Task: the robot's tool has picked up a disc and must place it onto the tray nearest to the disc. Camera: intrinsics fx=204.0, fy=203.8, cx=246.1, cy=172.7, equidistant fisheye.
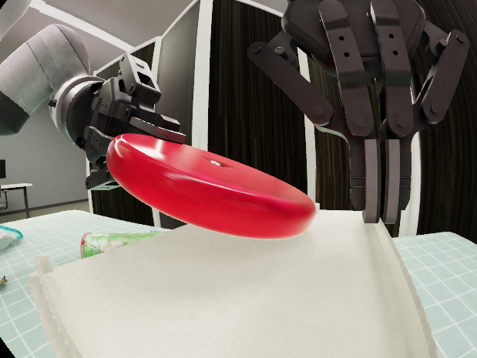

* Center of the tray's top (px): x=261, y=247
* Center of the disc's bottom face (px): x=210, y=187
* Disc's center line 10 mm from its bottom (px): x=216, y=167
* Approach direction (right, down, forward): [0.03, 1.00, 0.04]
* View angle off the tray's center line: 66°
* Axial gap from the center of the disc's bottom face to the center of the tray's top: 2.1 cm
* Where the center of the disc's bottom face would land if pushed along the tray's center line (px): x=212, y=230

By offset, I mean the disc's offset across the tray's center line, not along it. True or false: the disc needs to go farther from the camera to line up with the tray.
False

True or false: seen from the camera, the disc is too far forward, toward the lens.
False

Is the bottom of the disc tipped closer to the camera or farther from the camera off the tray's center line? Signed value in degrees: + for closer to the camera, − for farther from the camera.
-6

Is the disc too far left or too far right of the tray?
left

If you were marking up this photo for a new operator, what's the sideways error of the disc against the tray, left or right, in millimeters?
Left, 21 mm
